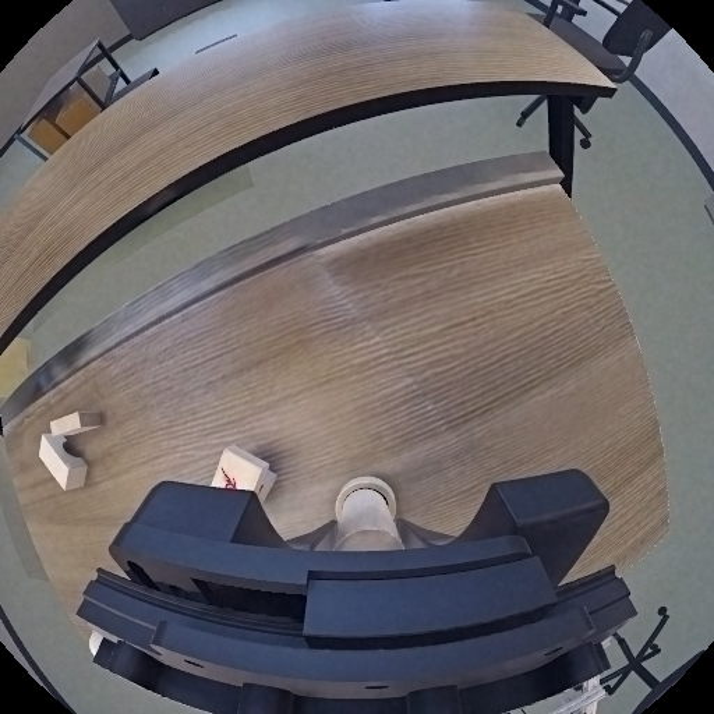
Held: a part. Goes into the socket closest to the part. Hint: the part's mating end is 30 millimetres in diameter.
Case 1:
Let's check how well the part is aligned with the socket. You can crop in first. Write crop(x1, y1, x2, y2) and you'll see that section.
crop(270, 420, 450, 600)
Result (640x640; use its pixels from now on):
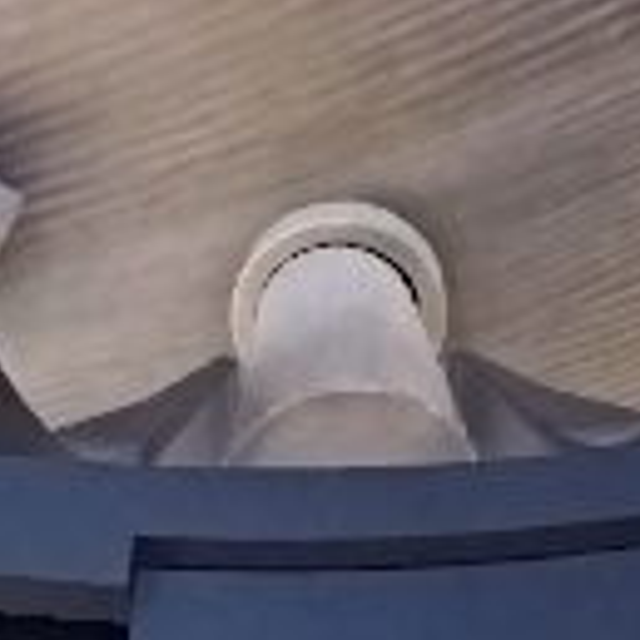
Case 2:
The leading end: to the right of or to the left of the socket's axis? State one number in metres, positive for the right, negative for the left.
0.000
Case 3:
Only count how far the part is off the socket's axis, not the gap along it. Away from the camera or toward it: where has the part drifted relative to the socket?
Toward it
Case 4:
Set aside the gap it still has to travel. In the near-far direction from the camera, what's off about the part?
It's too near the camera.
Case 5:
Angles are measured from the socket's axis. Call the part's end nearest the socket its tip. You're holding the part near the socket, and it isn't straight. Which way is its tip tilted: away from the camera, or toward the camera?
away
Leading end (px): (335, 321)
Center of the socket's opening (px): (338, 320)
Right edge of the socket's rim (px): (424, 327)
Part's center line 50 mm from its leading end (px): (342, 400)
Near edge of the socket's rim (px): (346, 241)
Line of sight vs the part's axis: 14°
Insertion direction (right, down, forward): [0.06, 0.12, 0.99]
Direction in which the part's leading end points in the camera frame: [0.01, 0.24, 0.97]
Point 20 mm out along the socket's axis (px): (334, 359)
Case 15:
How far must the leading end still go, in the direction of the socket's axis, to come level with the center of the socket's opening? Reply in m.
Can't tell exactly from this far: probably 0.000 to 0.013 m. A closer look would settle it.
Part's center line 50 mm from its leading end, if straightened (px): (323, 434)
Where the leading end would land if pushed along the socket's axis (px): (336, 313)
